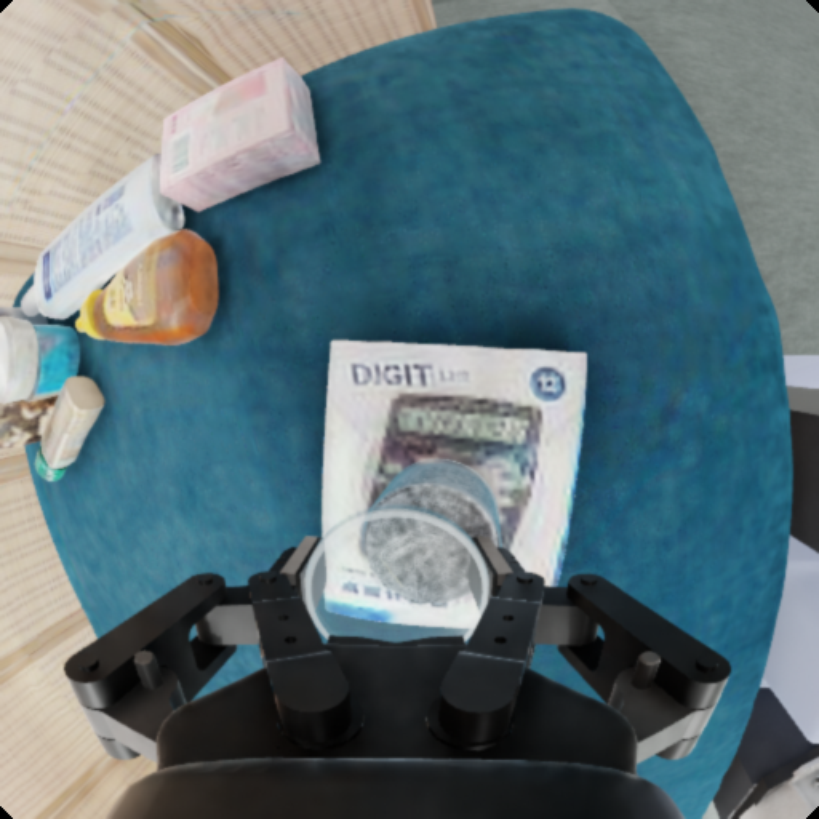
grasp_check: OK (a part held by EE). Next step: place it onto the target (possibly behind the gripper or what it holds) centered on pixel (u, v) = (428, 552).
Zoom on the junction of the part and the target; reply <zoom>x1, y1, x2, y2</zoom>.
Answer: <zoom>250, 400, 580, 730</zoom>
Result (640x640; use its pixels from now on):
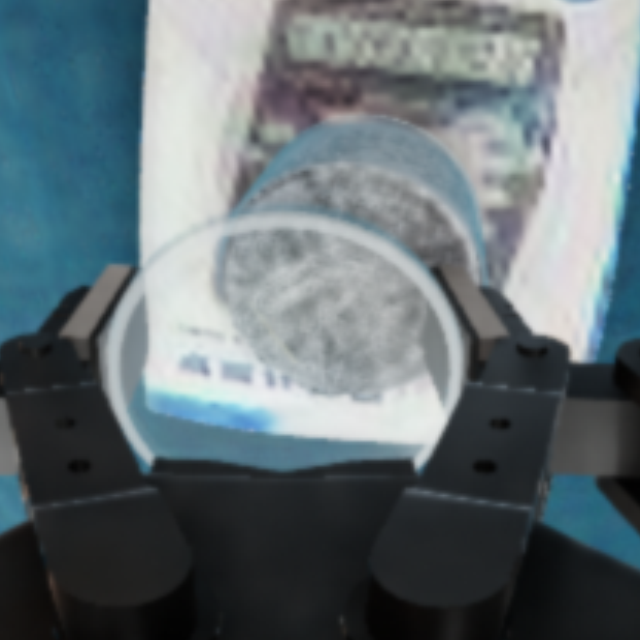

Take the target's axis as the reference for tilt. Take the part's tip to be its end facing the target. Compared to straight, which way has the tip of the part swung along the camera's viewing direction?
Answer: Away from the camera

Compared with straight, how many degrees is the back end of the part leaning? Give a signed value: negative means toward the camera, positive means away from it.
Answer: -8°

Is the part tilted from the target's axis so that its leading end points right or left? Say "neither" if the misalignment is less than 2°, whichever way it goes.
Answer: Left

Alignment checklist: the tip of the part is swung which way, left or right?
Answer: left

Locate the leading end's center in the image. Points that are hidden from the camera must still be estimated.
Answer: (284, 365)

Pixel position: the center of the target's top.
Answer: (346, 295)

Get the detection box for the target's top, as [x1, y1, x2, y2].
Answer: [210, 162, 488, 409]

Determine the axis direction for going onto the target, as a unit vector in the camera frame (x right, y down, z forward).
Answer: [0.17, -0.11, 0.98]

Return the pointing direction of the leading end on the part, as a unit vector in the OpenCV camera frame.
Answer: [-0.02, -0.02, 1.00]

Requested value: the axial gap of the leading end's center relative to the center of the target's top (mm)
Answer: 28.8

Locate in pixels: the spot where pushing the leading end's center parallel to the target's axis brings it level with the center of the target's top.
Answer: (312, 292)

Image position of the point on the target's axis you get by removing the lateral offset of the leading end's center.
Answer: (325, 369)
